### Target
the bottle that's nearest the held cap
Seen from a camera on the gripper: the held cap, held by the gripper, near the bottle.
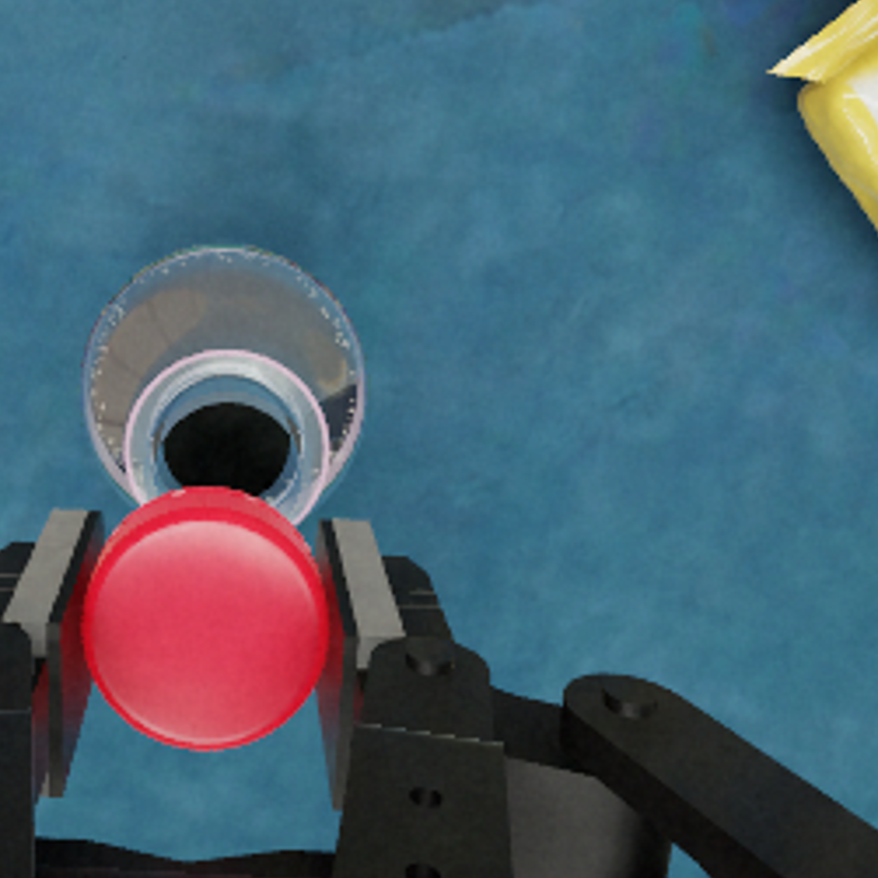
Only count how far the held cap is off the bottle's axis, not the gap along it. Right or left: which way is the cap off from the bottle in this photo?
It's off to the left.
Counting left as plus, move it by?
-3.0 mm
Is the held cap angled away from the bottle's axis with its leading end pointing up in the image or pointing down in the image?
Down
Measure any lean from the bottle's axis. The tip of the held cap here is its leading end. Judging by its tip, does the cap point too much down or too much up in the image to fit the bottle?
down
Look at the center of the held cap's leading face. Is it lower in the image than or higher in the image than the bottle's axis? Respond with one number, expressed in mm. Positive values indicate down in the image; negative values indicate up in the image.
+13.0
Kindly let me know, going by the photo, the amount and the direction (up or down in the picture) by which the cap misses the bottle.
Down, 13.0 mm
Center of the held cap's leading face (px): [206, 600]
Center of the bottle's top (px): [228, 474]
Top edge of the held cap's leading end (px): [206, 486]
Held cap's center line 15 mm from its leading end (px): [205, 629]
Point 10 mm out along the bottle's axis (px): [228, 490]
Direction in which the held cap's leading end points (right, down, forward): [0.03, -0.06, 1.00]
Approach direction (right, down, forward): [0.03, -0.17, 0.99]
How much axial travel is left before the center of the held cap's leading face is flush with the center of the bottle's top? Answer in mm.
Can't tell exactly from nearly end-on: probably 12 to 30 mm. A look from the side would help.
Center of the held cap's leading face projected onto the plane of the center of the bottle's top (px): [207, 560]
